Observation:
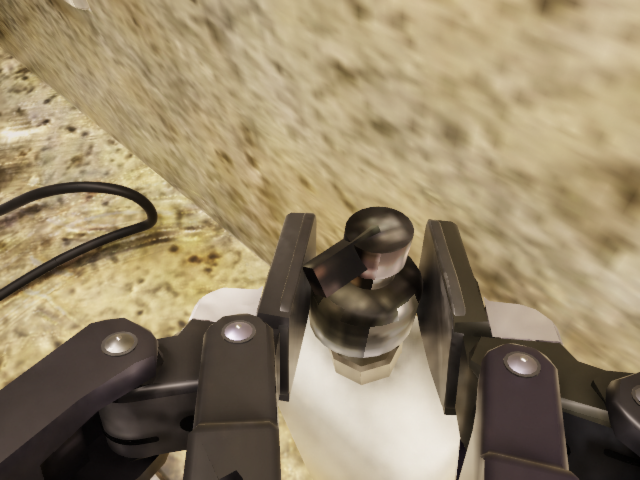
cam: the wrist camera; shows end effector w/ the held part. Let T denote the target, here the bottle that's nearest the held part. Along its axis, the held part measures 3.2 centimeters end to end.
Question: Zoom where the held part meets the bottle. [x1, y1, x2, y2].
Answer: [220, 180, 430, 390]
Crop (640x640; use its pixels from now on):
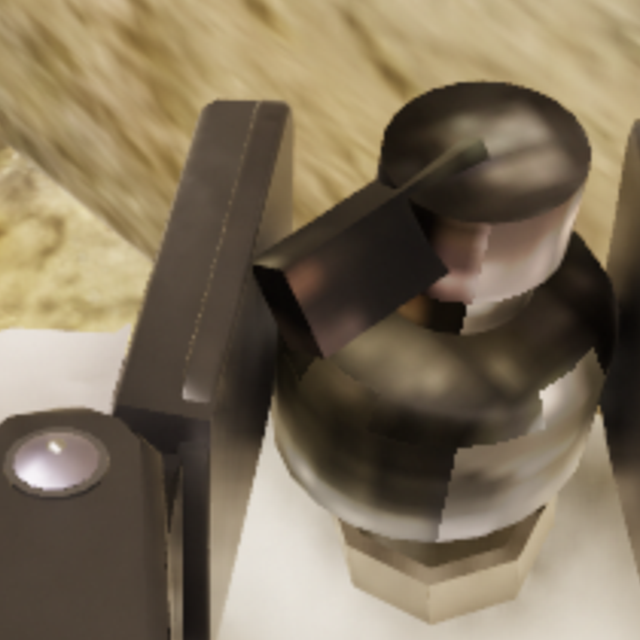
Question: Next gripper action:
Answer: Tilt the held part's tail end 8° left and 9° to the near side, pivoting on its bottom. Then guide it straight on.
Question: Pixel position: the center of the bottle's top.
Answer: [438, 473]
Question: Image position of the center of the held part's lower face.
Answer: [430, 413]
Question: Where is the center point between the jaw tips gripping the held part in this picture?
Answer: [449, 244]
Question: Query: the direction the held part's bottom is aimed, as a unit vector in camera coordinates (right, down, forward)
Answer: [-0.07, 0.68, 0.73]
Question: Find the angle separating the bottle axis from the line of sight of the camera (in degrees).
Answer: 25
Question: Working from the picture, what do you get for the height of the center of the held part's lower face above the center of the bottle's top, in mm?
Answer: 11
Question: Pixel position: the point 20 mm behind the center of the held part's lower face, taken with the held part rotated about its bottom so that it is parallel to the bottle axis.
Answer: [425, 283]
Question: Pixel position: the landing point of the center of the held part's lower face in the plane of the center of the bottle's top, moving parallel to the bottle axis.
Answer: [433, 473]
